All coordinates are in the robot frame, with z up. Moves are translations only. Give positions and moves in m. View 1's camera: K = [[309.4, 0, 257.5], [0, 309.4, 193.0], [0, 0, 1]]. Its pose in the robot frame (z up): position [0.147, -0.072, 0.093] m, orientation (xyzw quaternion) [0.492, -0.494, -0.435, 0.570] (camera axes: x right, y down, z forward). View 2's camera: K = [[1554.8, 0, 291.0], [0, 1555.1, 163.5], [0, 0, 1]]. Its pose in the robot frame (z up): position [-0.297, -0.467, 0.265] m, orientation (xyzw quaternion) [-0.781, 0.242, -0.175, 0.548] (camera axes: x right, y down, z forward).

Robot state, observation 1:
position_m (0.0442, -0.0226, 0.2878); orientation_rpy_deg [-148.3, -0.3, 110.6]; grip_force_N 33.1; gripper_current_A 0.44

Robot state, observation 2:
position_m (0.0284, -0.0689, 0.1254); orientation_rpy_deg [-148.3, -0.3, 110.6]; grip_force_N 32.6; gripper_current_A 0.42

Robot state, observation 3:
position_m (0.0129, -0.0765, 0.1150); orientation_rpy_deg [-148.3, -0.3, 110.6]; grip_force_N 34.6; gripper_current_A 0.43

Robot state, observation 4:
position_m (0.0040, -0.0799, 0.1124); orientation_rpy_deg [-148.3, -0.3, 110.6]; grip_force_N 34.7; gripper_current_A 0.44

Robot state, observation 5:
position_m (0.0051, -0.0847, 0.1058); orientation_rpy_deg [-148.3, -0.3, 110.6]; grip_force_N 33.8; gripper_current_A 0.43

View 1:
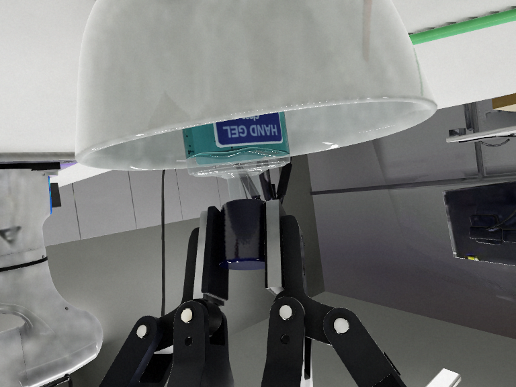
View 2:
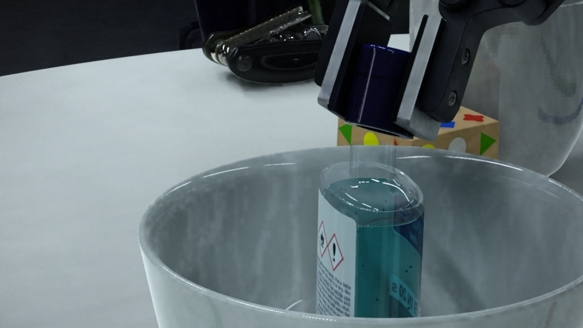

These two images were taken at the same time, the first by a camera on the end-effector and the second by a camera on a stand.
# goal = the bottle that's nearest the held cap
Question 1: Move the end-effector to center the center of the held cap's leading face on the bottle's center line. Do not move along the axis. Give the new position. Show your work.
Now at (0.0051, -0.0847, 0.1058)
Move by (-0.0024, -0.0002, 0.0000)
x: 0.0051 - 0.0024 = 0.0027
y: -0.0847 - 0.0002 = -0.0849
z: 0.1058 + 0.0000 = 0.1058
So: (0.0027, -0.0849, 0.1058)

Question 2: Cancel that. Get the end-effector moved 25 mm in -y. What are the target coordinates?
(0.0051, -0.1097, 0.1058)
